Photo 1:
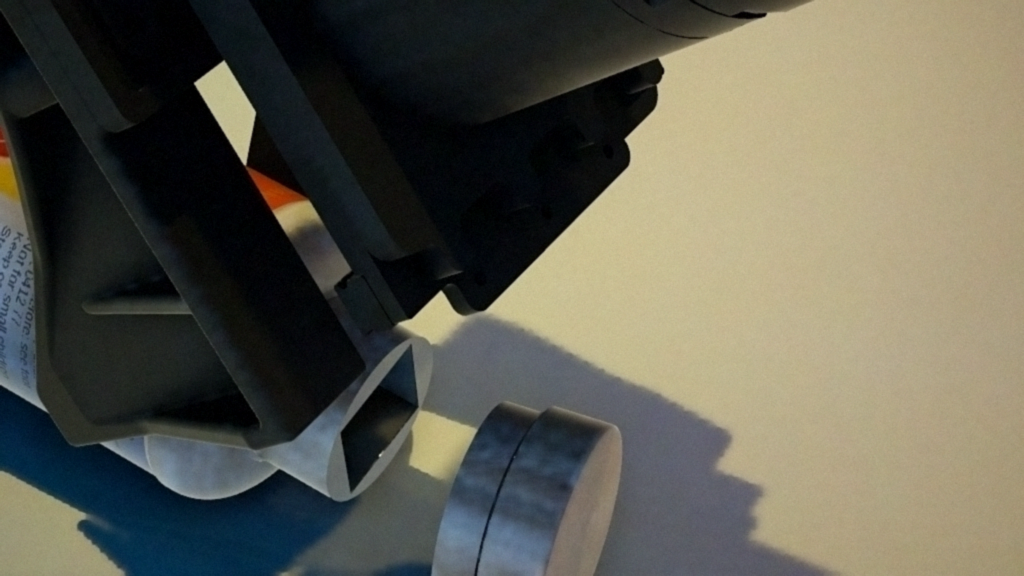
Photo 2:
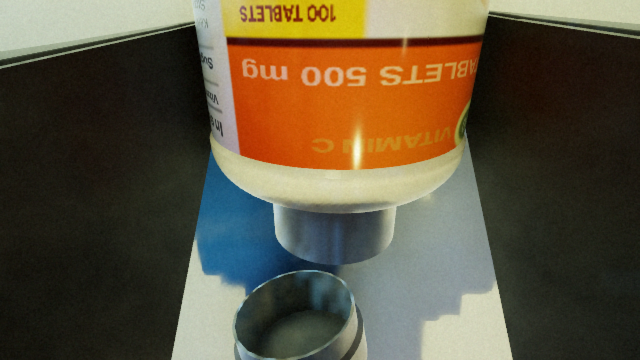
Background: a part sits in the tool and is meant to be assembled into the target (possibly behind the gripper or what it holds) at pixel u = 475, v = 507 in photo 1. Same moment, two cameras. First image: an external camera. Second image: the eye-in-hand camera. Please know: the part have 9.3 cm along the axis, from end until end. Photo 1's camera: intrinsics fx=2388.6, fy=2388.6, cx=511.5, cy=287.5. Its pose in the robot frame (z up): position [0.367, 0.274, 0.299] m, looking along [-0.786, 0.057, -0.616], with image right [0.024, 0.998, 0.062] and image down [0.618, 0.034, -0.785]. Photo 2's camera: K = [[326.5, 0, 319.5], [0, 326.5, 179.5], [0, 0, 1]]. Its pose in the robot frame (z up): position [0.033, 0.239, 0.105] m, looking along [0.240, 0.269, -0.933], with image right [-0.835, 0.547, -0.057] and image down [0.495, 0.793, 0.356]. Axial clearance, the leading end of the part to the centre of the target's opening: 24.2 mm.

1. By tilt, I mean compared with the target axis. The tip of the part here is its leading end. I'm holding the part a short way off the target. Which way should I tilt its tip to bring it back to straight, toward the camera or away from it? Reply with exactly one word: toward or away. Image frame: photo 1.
away
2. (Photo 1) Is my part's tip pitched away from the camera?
No.
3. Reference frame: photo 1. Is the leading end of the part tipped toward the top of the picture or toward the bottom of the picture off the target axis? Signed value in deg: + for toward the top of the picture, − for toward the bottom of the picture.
-11
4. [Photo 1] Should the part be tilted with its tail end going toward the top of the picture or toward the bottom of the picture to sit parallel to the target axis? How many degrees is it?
11° down
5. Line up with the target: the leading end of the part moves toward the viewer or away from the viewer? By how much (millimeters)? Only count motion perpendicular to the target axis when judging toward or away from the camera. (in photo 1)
13.3 mm toward
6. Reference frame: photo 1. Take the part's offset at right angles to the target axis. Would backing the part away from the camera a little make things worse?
Yes
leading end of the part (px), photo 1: (380, 419)
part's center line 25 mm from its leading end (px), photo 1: (264, 354)
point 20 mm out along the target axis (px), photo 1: (364, 471)
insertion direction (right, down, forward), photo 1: [0.92, 0.28, -0.26]
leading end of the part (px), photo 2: (333, 225)
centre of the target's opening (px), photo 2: (293, 308)
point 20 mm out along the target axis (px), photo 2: (279, 250)
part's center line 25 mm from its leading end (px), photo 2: (335, 138)
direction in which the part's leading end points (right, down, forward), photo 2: [0.00, 0.90, 0.44]
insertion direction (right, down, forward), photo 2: [0.17, 0.92, 0.34]
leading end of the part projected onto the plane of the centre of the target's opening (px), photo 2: (346, 296)
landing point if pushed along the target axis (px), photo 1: (510, 461)
